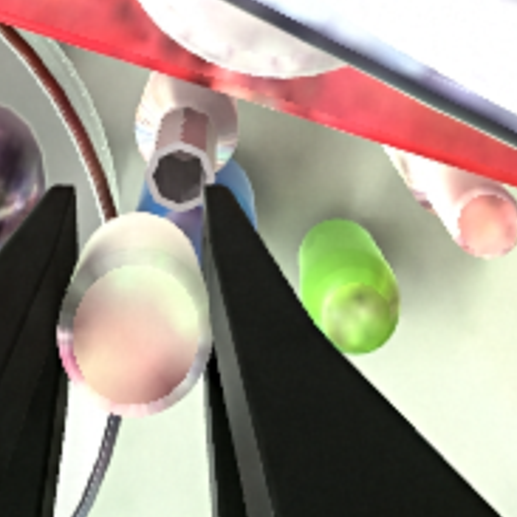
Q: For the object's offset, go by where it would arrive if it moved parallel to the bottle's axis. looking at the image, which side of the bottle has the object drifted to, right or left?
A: left

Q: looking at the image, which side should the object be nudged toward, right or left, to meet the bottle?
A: right

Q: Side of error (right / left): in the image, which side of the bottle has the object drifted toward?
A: Left

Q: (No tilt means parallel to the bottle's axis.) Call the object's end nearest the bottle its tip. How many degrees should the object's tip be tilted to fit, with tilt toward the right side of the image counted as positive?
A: 2.7°

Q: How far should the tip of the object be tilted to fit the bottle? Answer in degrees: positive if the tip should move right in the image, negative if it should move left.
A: +2.7°

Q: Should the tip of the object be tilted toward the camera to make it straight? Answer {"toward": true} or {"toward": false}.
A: {"toward": true}

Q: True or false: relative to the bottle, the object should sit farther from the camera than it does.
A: False

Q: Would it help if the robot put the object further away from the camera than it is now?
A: No
